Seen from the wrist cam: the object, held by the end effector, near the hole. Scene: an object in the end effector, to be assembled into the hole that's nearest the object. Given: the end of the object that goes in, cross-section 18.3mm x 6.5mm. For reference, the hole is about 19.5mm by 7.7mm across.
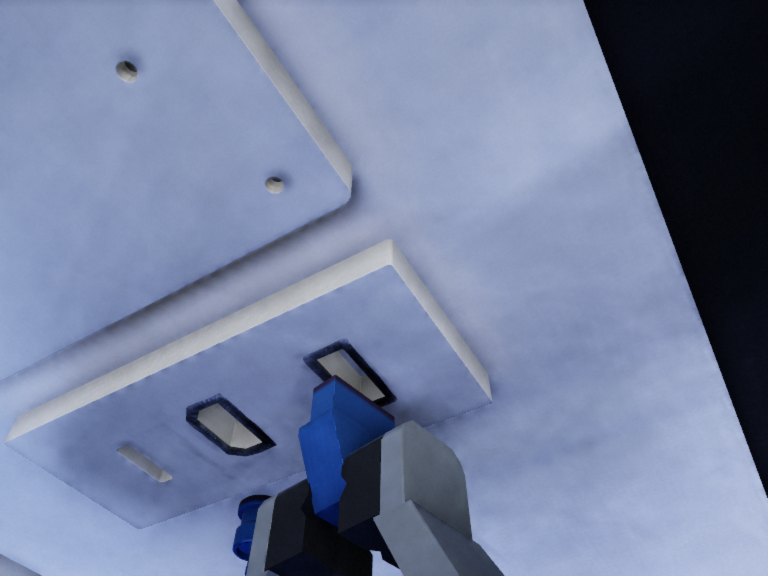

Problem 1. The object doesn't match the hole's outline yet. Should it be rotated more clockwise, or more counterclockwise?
It should be rotated more clockwise.
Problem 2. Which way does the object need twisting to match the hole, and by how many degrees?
Clockwise, 11°
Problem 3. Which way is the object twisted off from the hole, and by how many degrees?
Counterclockwise, 11°
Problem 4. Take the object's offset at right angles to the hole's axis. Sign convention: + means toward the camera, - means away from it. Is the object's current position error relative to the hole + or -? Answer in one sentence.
The error is +.
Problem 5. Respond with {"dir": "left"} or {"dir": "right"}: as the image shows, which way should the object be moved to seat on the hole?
{"dir": "left"}
